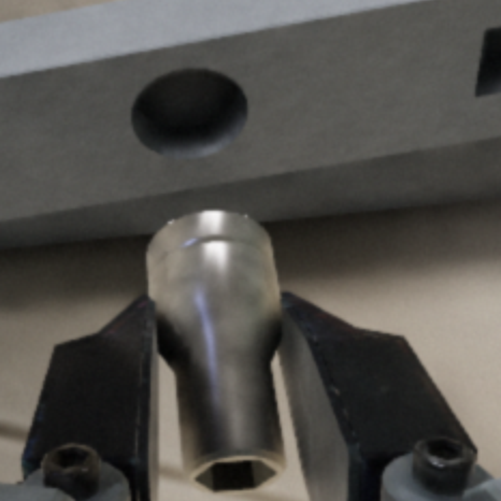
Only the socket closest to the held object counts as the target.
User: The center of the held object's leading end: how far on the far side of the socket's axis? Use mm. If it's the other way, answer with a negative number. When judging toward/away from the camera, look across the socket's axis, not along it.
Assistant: -3.5
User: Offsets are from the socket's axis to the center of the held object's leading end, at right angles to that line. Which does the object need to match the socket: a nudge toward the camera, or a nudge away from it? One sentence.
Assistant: It needs a nudge away from the camera.
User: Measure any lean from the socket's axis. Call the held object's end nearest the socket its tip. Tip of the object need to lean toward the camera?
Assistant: No
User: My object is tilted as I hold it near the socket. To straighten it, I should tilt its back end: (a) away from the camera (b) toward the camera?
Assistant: b
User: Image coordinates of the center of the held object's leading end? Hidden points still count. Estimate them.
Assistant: (207, 243)
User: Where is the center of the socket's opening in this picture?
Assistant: (189, 116)
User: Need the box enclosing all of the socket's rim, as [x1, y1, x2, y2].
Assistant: [130, 68, 248, 158]
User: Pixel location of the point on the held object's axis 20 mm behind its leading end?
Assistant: (219, 342)
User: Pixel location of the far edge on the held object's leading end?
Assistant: (212, 277)
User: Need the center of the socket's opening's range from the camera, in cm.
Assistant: 16.9 cm
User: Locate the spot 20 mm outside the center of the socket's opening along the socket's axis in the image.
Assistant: (199, 186)
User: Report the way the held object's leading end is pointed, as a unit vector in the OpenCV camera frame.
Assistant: [-0.06, -0.79, 0.61]
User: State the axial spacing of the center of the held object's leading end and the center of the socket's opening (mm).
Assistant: 37.0
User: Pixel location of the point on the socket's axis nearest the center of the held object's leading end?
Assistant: (209, 255)
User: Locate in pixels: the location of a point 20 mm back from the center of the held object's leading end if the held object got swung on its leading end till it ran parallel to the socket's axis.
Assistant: (221, 340)
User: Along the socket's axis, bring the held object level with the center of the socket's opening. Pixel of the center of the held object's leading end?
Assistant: (188, 102)
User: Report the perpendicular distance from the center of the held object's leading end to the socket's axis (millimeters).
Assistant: 3.5
